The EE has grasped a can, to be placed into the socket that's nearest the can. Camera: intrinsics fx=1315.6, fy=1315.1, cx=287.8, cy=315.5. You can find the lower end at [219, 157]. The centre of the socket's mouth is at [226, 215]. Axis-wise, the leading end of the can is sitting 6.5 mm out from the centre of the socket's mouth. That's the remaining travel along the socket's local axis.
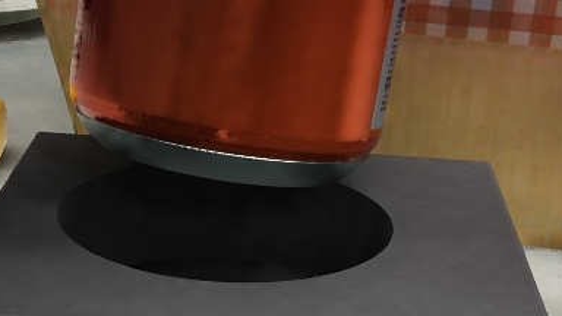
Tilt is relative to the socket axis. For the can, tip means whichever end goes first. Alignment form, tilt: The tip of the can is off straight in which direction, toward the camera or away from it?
The tip is off straight by 8° toward the camera.
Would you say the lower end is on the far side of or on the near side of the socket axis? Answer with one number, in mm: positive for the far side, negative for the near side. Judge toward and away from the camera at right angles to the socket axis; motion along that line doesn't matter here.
17
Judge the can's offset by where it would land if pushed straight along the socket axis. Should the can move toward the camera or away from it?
toward
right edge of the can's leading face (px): [345, 177]
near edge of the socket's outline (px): [224, 282]
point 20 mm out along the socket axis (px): [231, 119]
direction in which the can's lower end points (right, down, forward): [-0.17, 0.94, 0.29]
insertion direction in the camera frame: [-0.06, 0.90, 0.42]
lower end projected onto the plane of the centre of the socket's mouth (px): [218, 186]
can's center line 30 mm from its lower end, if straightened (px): [225, 15]
